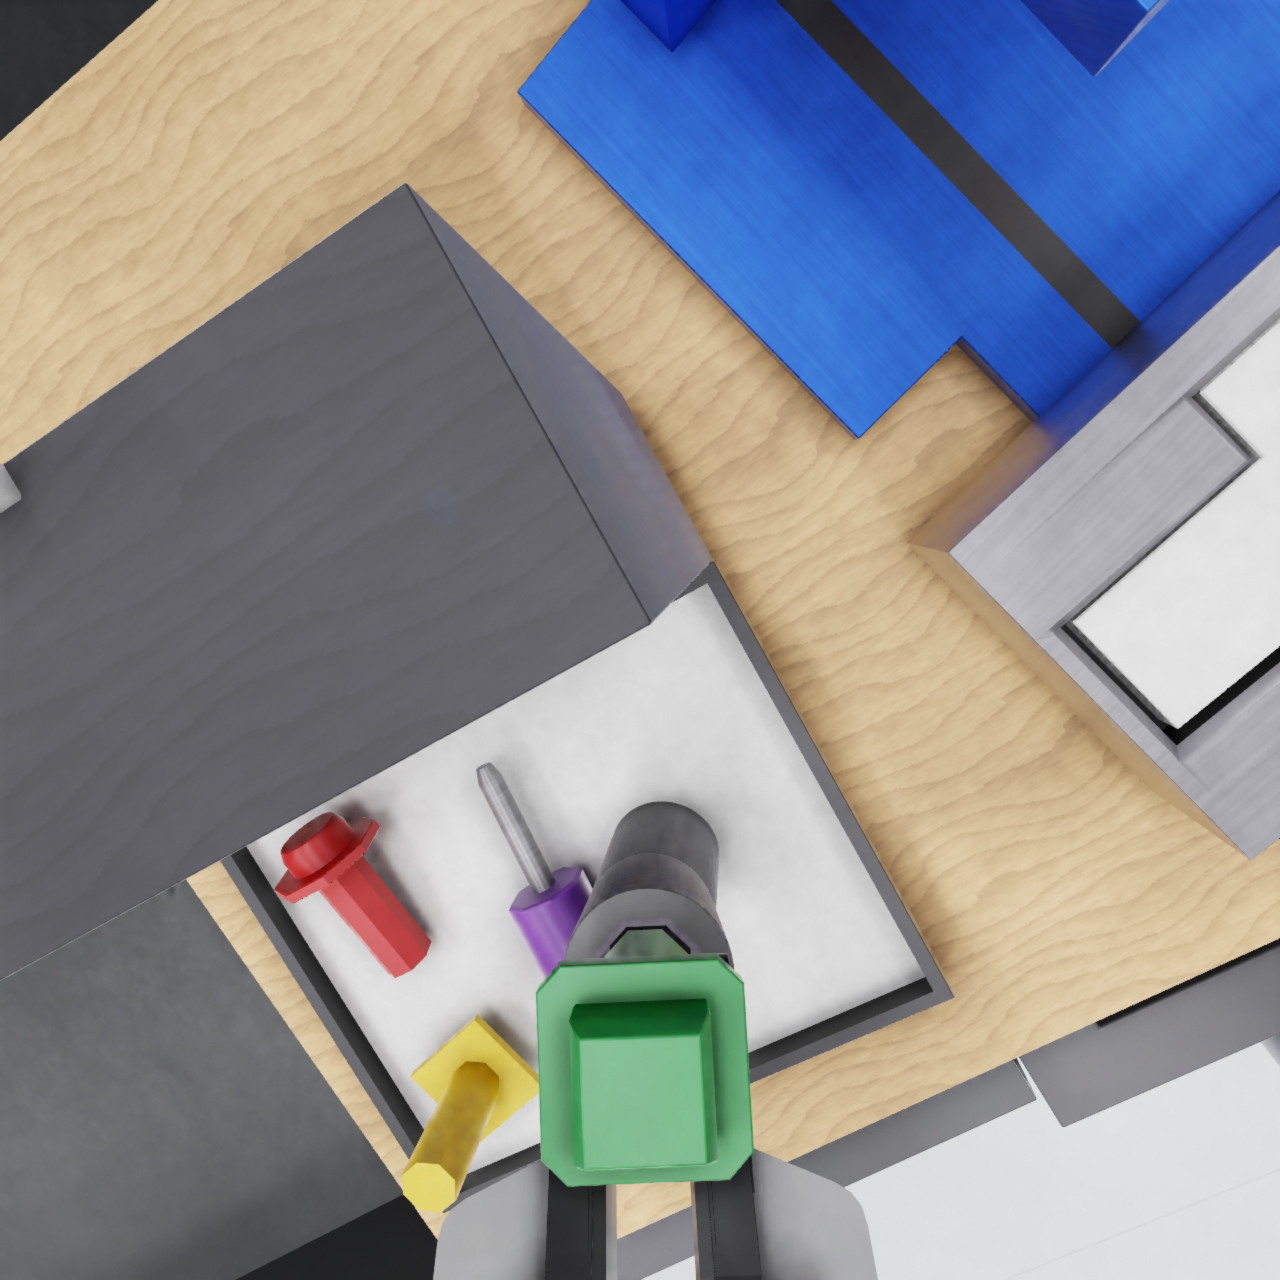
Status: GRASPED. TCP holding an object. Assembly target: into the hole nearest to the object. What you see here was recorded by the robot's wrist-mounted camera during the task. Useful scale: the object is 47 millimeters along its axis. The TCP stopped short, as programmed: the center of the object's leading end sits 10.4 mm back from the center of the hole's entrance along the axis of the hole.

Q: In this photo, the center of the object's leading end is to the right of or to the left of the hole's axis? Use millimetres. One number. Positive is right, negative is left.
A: -0.1
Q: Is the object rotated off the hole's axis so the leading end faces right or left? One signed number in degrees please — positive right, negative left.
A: 0
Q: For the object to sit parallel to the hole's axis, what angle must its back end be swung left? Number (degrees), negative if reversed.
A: 0
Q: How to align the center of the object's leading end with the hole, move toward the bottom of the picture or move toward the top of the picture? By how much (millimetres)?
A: down, 3.2 mm
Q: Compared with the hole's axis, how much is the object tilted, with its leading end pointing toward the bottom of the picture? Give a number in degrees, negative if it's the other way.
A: -1
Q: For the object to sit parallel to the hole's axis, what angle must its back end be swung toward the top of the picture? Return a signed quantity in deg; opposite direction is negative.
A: 1
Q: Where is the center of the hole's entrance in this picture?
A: (648, 976)
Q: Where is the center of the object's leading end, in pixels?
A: (646, 972)
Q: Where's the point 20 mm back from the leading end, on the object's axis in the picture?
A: (645, 1014)
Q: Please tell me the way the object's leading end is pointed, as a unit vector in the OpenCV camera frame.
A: [0.02, 0.11, 0.99]
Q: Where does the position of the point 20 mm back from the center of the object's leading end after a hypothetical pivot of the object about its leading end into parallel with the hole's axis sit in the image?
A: (645, 1011)
